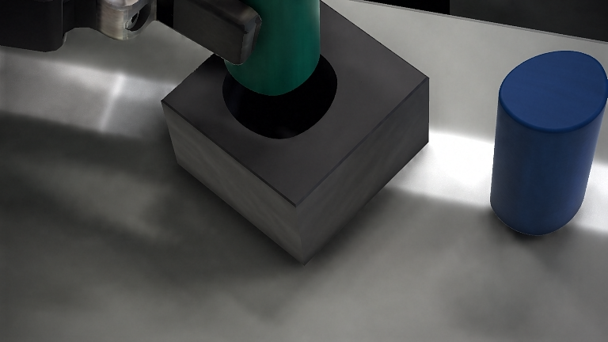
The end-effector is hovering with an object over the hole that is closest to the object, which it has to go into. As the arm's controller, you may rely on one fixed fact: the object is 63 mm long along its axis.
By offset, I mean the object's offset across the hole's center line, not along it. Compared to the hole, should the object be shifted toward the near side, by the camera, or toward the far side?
Toward the near side, 7 mm.
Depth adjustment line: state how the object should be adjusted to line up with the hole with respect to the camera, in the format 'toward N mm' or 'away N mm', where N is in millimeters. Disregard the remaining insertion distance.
toward 7 mm
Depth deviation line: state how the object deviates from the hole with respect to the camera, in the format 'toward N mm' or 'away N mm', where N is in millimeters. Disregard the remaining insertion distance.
away 7 mm
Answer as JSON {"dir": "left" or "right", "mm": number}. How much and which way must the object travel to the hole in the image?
{"dir": "right", "mm": 1}
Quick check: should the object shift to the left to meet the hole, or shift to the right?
It should shift to the right.
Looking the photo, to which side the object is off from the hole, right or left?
Left
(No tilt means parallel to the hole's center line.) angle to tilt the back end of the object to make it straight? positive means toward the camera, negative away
+3°
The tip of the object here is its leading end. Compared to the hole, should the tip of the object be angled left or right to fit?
Right.
